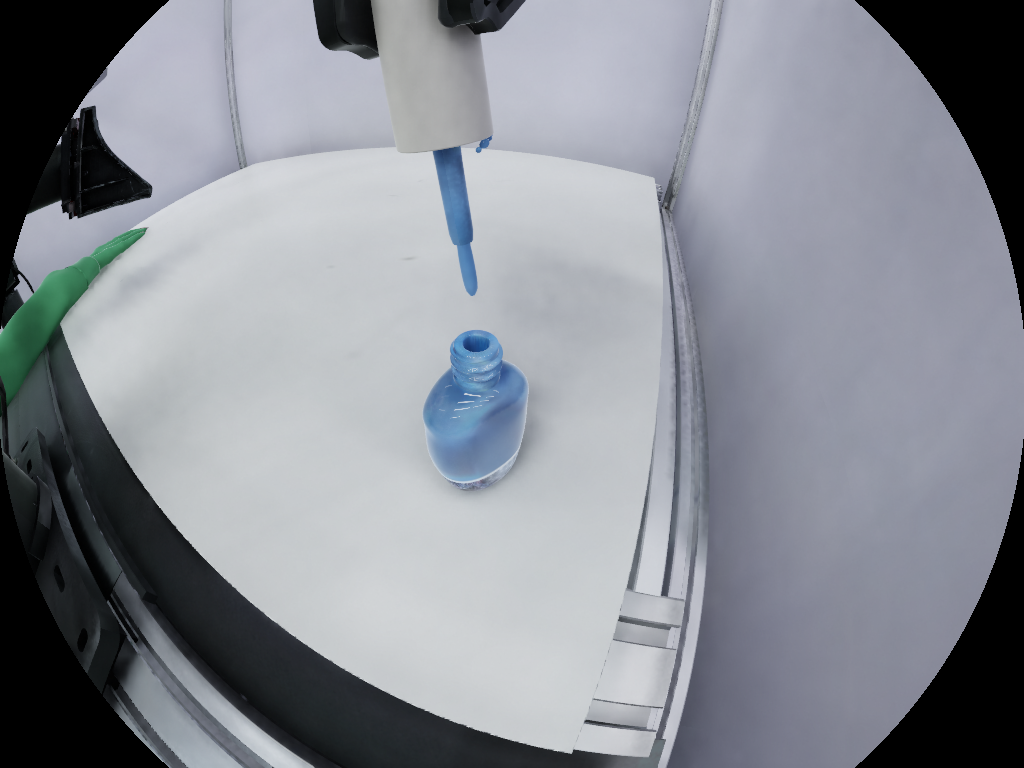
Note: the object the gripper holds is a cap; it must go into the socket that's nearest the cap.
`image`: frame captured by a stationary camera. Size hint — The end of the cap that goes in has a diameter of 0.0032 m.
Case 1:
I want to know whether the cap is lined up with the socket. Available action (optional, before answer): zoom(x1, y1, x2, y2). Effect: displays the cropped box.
zoom(330, 110, 600, 380)
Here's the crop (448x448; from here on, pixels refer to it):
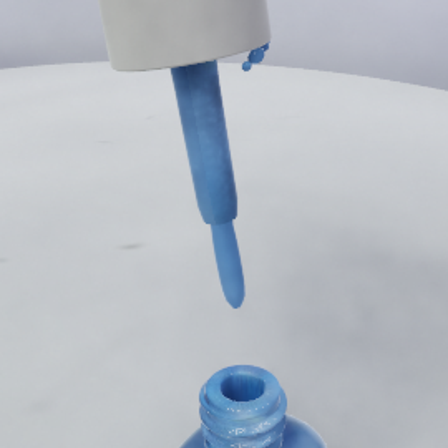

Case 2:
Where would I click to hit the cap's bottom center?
(236, 305)

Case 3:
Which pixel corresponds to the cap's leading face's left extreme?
(226, 306)

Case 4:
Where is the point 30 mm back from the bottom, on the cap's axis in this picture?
(197, 86)

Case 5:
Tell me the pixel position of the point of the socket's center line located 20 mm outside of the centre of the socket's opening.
(242, 258)

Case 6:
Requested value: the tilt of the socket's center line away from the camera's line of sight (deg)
51°

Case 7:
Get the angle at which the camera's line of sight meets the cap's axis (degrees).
54°

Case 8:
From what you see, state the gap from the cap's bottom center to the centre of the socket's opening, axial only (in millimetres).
11.4 mm

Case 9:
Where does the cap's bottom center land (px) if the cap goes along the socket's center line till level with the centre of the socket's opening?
(237, 372)

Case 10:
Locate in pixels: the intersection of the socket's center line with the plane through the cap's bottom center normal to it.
(242, 318)

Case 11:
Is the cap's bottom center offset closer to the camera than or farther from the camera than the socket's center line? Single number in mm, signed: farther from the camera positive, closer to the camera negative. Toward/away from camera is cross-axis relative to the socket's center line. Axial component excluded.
3.2

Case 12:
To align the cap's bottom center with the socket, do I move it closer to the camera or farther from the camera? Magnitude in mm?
closer, 3.2 mm

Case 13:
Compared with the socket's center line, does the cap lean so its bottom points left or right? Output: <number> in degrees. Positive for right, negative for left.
8

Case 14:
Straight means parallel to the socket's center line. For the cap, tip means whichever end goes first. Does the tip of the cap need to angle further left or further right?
Further left

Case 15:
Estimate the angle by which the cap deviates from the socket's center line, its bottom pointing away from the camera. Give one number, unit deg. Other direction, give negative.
4

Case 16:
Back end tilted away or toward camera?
toward
